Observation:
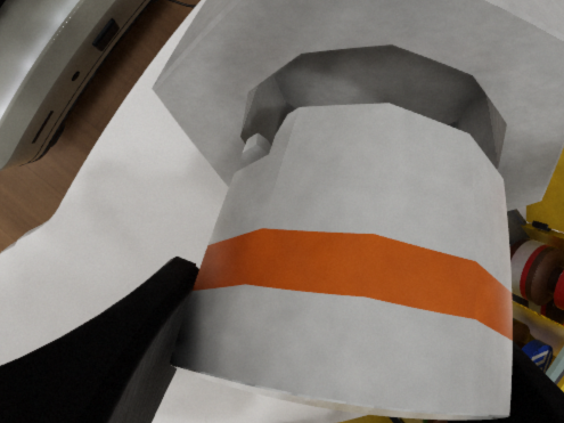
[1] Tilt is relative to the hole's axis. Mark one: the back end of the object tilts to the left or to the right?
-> left
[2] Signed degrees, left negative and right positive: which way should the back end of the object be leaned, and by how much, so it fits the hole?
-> +2.4°
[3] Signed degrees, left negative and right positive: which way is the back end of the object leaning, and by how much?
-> -2.4°
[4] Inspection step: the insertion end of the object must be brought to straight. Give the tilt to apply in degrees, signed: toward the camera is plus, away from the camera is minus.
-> 3.1°
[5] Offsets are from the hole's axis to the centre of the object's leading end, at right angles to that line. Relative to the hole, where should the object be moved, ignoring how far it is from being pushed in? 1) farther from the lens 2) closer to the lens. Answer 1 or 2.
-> 2
